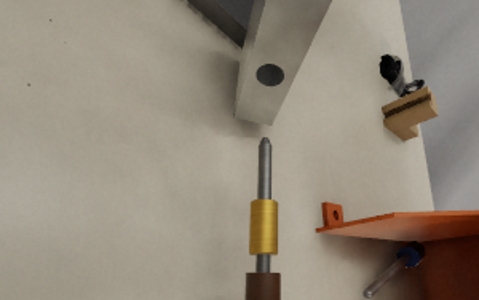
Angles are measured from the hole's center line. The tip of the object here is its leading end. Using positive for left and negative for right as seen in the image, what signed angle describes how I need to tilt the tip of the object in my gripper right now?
-3°

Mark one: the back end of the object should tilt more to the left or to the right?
left

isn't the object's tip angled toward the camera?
yes

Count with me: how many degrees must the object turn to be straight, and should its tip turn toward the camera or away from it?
6 degrees, away from the camera.
